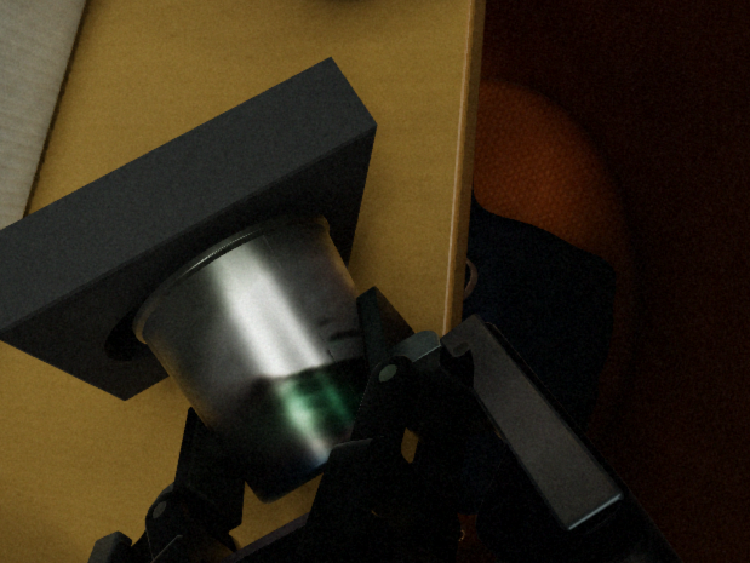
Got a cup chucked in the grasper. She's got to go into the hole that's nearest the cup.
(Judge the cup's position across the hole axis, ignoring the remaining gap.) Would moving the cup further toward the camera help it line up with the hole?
No
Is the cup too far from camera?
No
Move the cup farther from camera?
Yes
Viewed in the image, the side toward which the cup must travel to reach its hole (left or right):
Left
